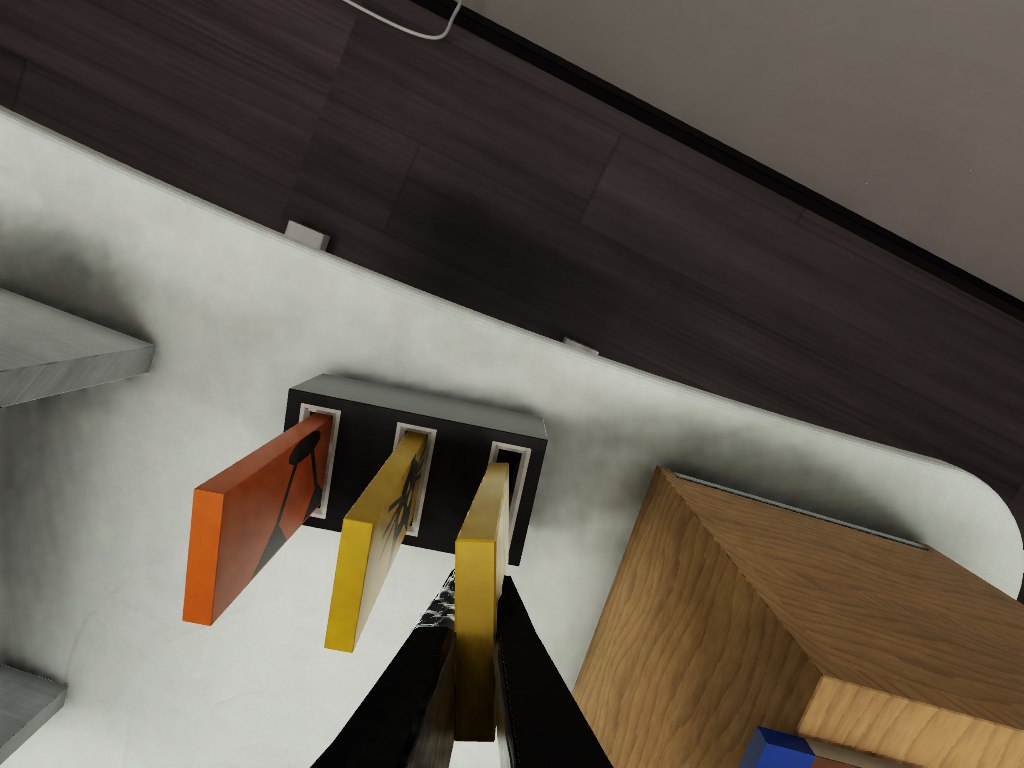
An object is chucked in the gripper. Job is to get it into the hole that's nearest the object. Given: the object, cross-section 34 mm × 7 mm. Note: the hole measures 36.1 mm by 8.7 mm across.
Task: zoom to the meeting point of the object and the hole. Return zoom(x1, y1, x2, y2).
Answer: zoom(190, 218, 740, 768)
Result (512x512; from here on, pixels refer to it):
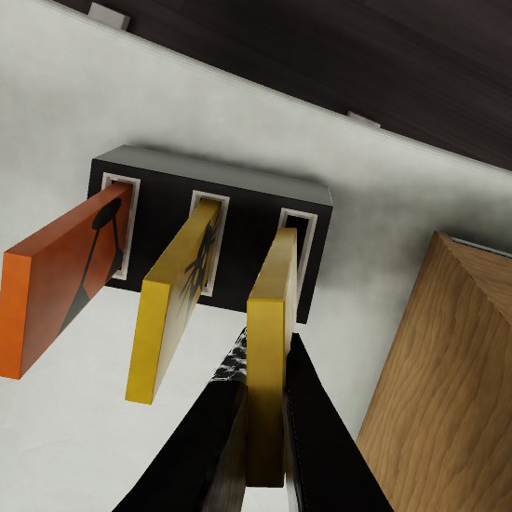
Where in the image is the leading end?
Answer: [287, 273]
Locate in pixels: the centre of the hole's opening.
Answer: [289, 261]
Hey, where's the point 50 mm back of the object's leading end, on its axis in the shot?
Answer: [279, 317]
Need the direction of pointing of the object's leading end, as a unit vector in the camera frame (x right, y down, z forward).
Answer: [0.02, 0.01, 1.00]
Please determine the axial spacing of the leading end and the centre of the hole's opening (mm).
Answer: 6.1 mm
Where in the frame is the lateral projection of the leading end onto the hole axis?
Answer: [288, 268]
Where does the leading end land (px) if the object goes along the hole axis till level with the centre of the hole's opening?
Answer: [287, 266]
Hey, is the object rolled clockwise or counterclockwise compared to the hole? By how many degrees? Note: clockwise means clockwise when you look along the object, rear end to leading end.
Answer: counterclockwise, 11 degrees
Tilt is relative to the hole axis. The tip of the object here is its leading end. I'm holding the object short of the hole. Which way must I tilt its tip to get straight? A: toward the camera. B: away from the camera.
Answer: A
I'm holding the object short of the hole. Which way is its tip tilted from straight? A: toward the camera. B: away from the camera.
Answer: B
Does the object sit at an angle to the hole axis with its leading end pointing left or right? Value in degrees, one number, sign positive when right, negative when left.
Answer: 1
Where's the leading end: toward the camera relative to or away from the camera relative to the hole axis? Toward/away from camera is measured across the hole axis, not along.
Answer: away
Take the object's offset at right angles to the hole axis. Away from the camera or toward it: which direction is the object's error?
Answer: Away from the camera.
